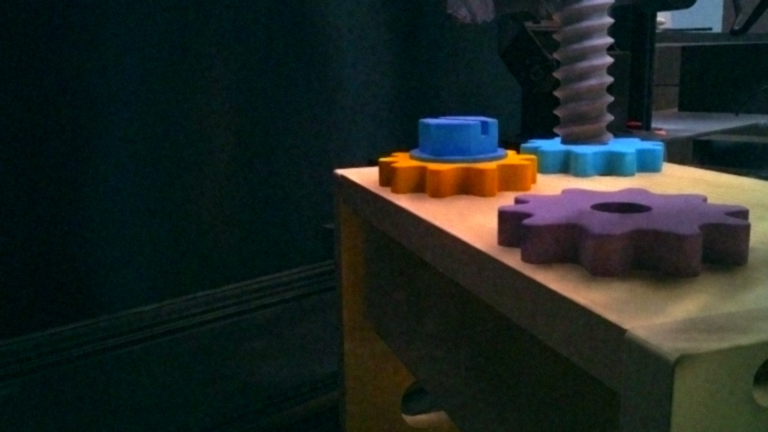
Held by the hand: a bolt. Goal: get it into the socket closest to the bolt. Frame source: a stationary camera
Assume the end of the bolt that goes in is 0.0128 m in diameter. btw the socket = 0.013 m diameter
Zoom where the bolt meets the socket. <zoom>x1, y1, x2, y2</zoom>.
<zoom>448, 0, 768, 320</zoom>
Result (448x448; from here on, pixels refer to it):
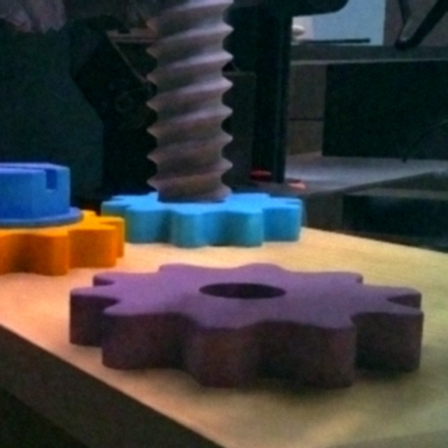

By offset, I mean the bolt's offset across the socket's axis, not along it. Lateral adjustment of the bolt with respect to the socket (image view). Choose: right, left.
Right

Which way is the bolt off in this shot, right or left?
It's off to the left.

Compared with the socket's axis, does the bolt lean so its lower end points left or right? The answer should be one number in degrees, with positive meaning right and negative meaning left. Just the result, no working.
2

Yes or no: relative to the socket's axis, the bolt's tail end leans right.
No

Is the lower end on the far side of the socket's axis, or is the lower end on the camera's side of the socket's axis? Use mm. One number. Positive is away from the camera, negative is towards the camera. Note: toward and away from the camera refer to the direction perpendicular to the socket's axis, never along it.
-5.2

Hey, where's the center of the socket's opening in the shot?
[242, 290]

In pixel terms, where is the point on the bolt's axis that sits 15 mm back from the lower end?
[193, 102]

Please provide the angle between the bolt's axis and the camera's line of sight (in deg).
84

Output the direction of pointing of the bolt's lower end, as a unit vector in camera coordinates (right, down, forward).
[0.05, 0.98, 0.18]

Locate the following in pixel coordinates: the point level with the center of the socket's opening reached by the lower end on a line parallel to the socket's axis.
[190, 295]

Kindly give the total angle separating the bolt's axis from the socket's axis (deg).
2
